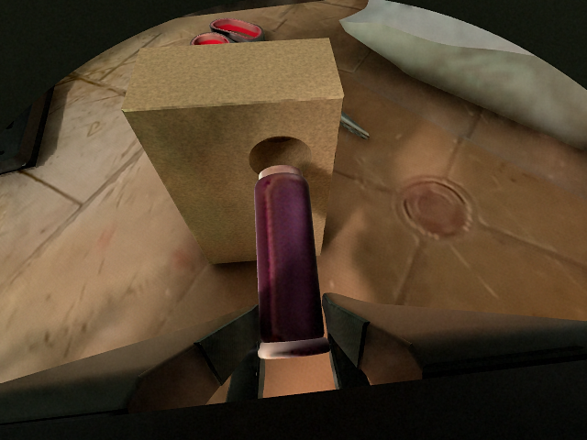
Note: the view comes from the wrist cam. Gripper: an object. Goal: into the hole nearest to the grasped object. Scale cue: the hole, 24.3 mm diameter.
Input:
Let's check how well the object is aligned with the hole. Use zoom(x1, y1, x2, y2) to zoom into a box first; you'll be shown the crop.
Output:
zoom(130, 60, 460, 390)
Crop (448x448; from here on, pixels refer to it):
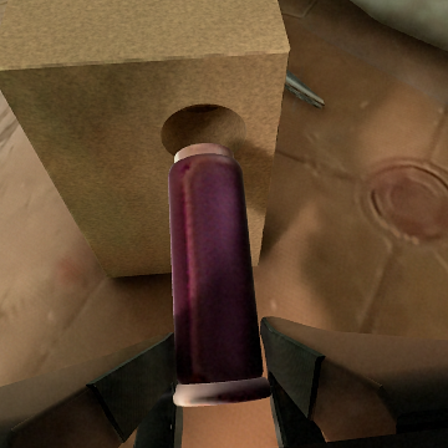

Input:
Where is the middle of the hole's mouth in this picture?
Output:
(204, 136)

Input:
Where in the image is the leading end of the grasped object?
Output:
(204, 156)

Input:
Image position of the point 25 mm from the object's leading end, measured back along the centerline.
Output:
(210, 245)

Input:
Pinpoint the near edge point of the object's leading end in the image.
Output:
(202, 142)

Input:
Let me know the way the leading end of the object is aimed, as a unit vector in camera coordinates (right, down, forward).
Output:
[-0.08, -0.95, 0.31]

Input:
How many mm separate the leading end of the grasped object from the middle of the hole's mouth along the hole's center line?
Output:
7.7 mm

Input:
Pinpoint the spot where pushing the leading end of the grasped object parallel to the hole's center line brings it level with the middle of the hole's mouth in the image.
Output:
(202, 135)

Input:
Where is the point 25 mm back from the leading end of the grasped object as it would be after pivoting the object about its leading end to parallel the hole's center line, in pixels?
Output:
(210, 235)

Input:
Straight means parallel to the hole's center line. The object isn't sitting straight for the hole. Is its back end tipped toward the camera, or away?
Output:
Away

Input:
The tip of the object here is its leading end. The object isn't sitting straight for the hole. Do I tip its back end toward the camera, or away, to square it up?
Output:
Toward

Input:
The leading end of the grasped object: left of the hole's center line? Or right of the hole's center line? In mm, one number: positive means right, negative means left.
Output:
-0.5

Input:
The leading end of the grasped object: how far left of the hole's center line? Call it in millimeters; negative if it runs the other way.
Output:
0.5

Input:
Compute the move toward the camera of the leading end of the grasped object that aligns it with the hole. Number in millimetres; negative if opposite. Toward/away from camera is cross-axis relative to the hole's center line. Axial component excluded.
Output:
-0.4
